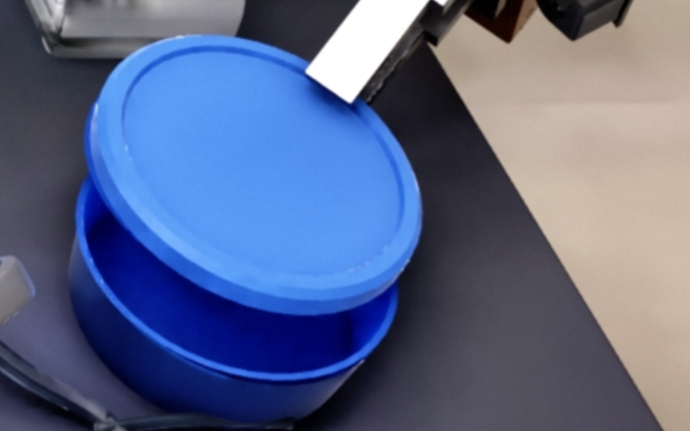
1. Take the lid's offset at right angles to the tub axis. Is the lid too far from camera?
Yes
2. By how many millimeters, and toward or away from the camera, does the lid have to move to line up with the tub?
20 mm toward the camera.
